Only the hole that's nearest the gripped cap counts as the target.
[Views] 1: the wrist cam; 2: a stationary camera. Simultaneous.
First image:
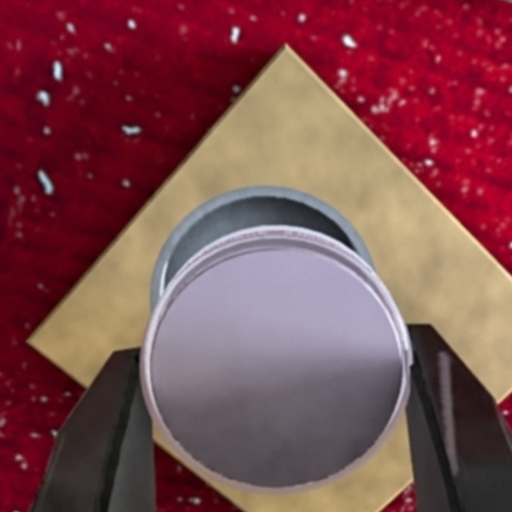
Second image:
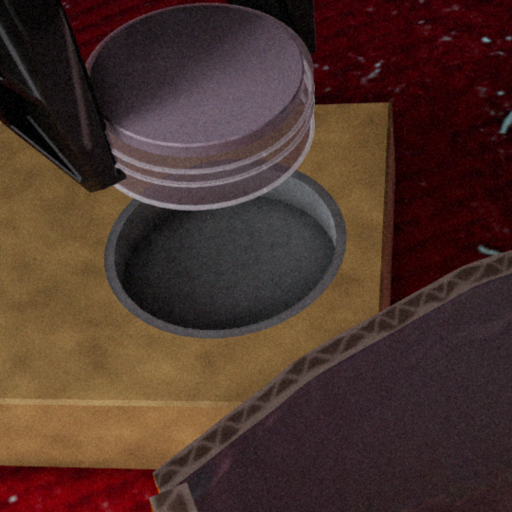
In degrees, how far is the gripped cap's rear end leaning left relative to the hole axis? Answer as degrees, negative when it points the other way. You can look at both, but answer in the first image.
+3
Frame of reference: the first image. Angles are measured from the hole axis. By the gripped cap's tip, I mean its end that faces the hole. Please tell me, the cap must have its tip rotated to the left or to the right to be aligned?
To the left.
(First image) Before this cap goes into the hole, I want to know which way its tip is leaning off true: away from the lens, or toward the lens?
Away from the lens
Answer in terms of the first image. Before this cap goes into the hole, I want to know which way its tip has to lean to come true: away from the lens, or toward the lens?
Toward the lens
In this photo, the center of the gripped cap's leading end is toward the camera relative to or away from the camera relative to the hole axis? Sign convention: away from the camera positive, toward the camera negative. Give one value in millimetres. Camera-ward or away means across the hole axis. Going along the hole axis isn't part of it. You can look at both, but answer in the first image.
-0.4
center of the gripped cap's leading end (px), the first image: (275, 346)
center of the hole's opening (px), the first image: (264, 302)
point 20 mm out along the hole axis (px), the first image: (269, 333)
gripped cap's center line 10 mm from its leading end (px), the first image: (275, 366)
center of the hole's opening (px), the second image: (223, 243)
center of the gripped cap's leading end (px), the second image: (201, 133)
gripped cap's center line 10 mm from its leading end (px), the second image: (197, 87)
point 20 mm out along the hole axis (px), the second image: (209, 165)
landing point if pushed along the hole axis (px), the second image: (222, 246)
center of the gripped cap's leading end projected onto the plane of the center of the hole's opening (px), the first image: (267, 299)
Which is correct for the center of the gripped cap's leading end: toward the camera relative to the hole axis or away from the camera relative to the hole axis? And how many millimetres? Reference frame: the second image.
0.7 mm toward
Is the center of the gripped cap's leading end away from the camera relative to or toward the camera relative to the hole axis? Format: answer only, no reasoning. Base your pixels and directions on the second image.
toward
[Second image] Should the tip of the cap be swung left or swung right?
It should be swung right.
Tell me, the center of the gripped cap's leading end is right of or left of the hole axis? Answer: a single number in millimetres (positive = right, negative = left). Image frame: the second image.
-0.3
